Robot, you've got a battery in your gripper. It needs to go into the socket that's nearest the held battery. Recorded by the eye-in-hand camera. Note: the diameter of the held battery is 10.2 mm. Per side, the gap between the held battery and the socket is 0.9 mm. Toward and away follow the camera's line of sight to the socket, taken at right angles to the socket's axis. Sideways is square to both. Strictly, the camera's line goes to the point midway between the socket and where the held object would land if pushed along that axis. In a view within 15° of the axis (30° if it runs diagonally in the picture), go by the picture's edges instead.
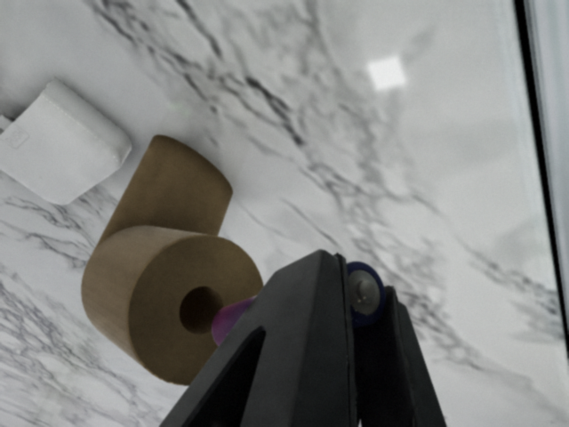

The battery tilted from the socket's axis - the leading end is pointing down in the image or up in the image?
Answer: down
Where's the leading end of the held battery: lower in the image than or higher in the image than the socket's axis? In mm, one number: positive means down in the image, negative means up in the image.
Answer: 1
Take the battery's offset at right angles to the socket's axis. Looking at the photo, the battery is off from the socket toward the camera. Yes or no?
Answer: Yes
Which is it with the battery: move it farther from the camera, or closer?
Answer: Move it farther from the camera, 2 mm.
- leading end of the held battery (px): (230, 329)
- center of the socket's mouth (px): (201, 310)
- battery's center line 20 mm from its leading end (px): (281, 315)
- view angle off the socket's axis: 27 degrees
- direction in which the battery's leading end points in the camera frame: [-0.56, 0.30, 0.77]
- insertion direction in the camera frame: [-0.55, -0.03, 0.83]
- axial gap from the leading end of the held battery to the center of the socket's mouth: 19 mm
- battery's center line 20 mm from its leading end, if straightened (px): (280, 352)
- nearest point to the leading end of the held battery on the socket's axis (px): (238, 326)
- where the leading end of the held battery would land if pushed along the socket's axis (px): (194, 313)
